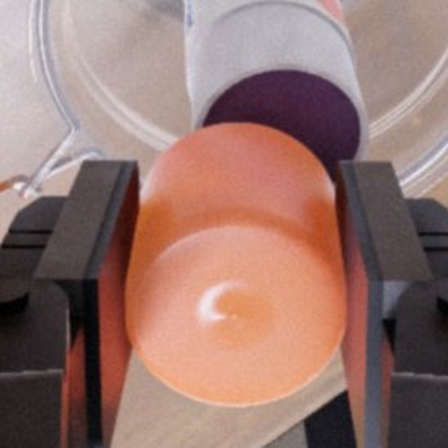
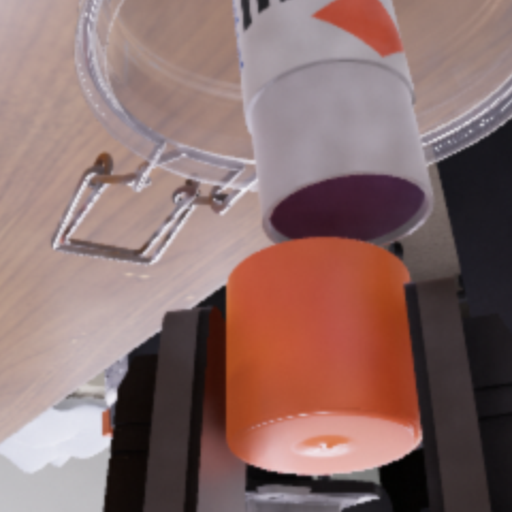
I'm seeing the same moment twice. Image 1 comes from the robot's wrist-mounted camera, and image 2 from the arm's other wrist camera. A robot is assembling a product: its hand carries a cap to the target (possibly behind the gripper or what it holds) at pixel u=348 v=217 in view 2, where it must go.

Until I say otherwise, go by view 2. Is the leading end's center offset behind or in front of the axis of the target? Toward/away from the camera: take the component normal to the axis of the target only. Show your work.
View 2: leading end at (318, 287), target at (348, 217)
View 1: leading end at (238, 212), target at (281, 141)
Let g be the gap along the axis, d the offset away from view 2's camera, and s the offset to the right in view 2
s ≈ -5.9 mm
In view 2 it looks 9.5 mm out along the axis: 0.88 g + 0.47 d + 0.01 s = 9.5
In view 1 it looks 8.6 mm out along the axis: 0.55 g + 0.82 d + 0.18 s = 8.6
Solving: g = 7.1 mm, d = 7.0 mm
Answer: Behind
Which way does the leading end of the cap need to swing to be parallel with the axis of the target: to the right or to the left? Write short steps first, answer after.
Leading end at (318, 287)
20 mm back along its center line: (324, 413)
If it were straight, that would be at (336, 418)
The difference has a component of 10.4 px to the left
At about 7.26 px/mm, that's 10.4 / 7.26 = 1.4 mm
Its tail end leans asin(1.4 / 20) = 4° that way, so its leading end points to the right
Answer: Left
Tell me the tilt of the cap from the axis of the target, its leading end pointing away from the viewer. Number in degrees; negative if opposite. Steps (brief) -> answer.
If it were straight, the cap would be seen about 67° from end-on
It's seen about 60° from end-on
Its tail end leans 67 - 60 = 7° toward the viewer, so its leading end points away from the viewer
Answer: 7
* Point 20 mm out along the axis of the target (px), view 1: (294, 228)
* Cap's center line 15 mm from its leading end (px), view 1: (236, 270)
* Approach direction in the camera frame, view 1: [-0.05, -0.42, 0.91]
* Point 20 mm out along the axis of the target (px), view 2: (370, 348)
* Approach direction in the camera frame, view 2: [-0.11, -0.89, 0.45]
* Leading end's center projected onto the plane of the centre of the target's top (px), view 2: (312, 245)
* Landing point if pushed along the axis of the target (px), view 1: (235, 182)
